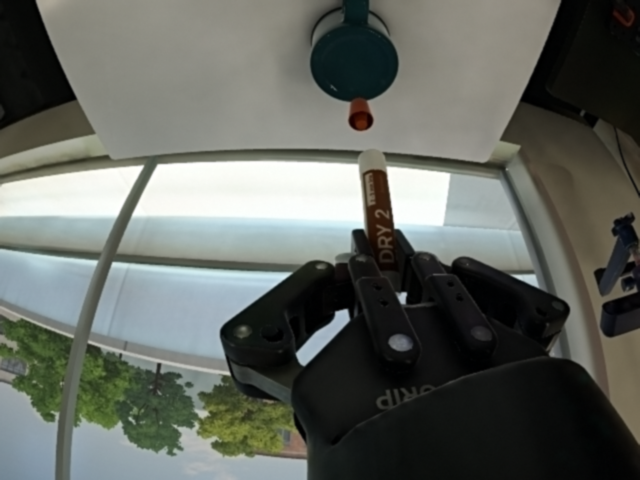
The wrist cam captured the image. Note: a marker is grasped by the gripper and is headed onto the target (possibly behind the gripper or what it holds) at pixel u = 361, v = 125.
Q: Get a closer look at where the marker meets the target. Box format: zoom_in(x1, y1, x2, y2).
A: zoom_in(300, 90, 410, 200)
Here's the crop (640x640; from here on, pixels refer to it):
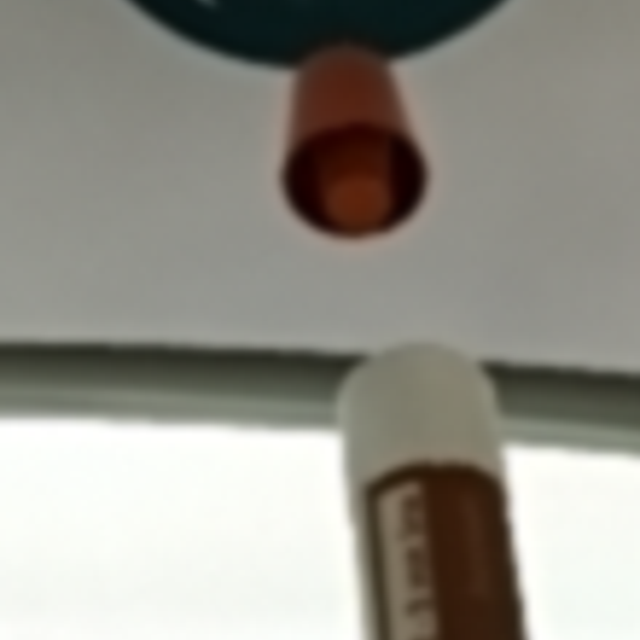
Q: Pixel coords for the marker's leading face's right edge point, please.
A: (492, 385)
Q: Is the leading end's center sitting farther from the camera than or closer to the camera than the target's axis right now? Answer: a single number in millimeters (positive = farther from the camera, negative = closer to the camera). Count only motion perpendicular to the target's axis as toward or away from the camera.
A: 3
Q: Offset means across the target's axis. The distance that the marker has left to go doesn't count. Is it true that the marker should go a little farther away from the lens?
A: No
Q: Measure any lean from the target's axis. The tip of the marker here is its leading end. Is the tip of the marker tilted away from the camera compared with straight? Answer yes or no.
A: no
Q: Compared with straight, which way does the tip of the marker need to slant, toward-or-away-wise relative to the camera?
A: Away from the camera
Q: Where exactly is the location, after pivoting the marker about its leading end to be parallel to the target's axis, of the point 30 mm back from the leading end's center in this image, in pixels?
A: (438, 589)
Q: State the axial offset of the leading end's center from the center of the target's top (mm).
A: 33 mm
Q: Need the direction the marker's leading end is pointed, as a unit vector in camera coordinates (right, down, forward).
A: [0.00, -0.91, 0.42]
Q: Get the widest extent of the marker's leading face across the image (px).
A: 156 px
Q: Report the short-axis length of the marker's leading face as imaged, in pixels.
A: 101 px
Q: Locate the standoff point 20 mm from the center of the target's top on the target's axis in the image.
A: (369, 301)
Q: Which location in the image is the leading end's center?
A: (414, 393)
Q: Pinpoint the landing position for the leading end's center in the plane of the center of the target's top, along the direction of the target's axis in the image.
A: (391, 223)
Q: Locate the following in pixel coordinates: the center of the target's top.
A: (357, 204)
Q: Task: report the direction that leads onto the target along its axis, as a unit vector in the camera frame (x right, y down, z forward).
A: [0.04, -0.85, 0.53]
